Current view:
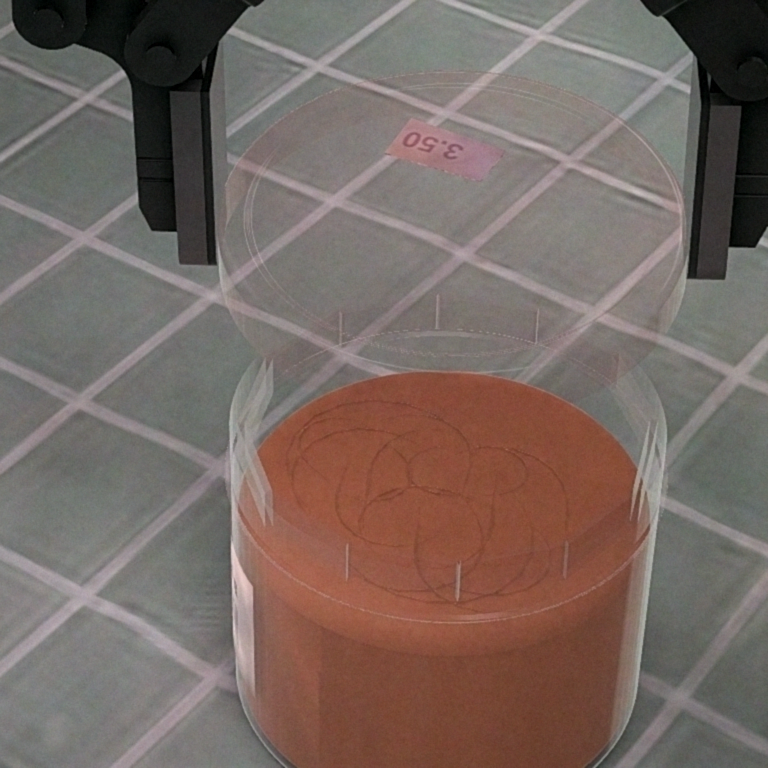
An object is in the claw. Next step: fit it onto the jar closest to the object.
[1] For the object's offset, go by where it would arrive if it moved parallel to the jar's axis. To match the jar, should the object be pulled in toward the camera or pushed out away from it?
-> Pulled in
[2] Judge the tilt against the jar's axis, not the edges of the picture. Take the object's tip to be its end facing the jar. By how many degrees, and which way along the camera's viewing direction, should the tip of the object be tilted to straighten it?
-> 5° toward the camera
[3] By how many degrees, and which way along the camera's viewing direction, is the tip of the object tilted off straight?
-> 5° away from the camera
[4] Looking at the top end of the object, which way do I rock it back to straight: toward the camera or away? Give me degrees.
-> Away from the camera, 5°
